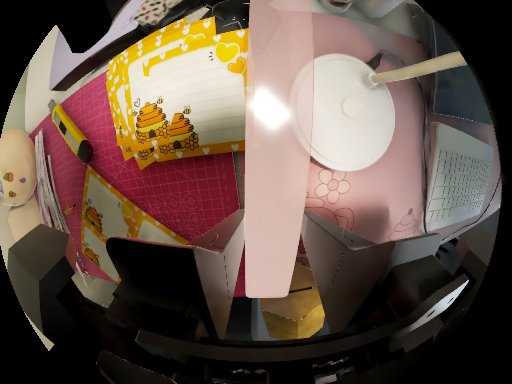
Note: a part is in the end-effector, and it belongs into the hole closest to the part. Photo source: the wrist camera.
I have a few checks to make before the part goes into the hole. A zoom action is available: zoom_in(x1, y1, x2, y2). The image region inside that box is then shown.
zoom_in(160, 130, 370, 340)
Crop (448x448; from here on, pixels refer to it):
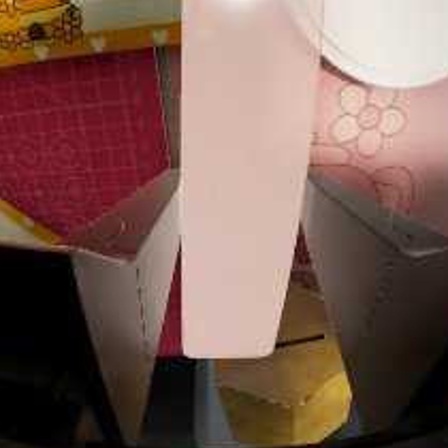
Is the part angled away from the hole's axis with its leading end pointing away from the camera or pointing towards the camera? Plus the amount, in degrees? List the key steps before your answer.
If it were straight, the part would be seen about 38° from end-on
It's seen about 37° from end-on
Its back end leans 38 - 37 = 1° towards the camera, so its leading end points away from the camera
So: Away, 1°
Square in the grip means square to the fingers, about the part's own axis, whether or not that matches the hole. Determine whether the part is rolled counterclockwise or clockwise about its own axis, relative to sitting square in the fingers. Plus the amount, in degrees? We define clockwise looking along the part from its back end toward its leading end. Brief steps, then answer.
Across its leading end, its midline runs from (184, 356) to (270, 354)
Square in the fingers, that would run from (184, 355) to (270, 355)
So it's rolled about 1° counterclockwise
So: Counterclockwise, 1°
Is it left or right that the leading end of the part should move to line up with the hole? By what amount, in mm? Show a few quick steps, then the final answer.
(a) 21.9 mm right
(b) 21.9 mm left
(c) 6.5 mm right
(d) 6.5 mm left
Leading end at (227, 356), hole at (282, 344)
Gap along the axis ≈ 3.0 mm
Pushed straight in, it lands at (228, 360)
Its miss has a component of 55.2 px left
Scale that way ≈ 2.52 px/mm
Offset = 55.2 / 2.52 = 21.9 mm
So: a
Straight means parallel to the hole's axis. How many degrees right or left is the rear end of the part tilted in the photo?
11° right.
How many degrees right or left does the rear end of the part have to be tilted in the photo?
11° left.
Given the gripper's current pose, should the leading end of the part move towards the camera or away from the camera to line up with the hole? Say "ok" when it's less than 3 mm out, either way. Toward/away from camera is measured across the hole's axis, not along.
Away
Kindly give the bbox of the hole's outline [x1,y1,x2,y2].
[237, 334, 325, 352]
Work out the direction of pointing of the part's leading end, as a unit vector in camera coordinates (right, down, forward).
[-0.02, 0.94, 0.35]
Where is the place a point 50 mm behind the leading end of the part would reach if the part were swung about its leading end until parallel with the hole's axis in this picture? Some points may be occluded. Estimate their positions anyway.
(205, 261)
